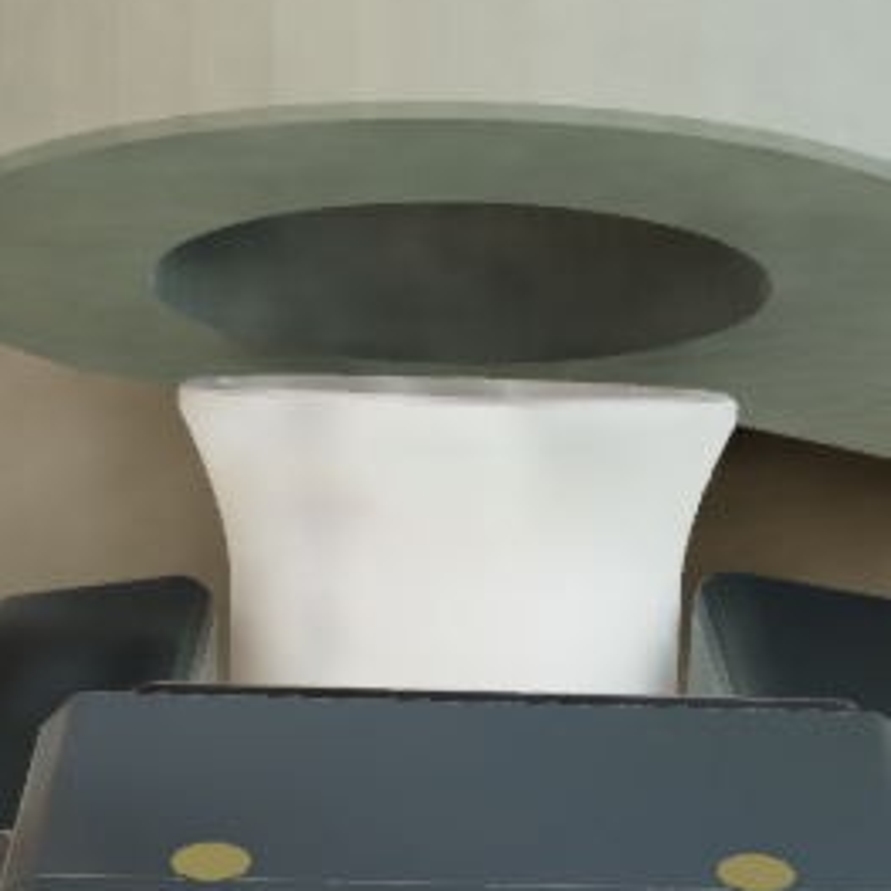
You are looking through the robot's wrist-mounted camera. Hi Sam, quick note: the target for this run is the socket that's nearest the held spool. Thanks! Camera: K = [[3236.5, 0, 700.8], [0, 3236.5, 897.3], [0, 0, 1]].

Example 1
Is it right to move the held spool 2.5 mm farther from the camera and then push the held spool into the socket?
No. That move goes the wrong way. Tilt the held spool's back end 15.3° closer to the camera, pivoting on its leading end. Move the held spool 2.5 mm closer to the camera. Then push it straight in.
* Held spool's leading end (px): (459,387)
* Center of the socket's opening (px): (463,290)
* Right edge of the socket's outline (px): (771,295)
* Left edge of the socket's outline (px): (151,286)
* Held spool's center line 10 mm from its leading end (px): (456,576)
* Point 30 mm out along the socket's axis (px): (463,861)
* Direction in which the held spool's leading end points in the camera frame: [0.03, -0.98, -0.19]
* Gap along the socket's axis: 4.5 mm
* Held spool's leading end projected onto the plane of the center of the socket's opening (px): (459,303)
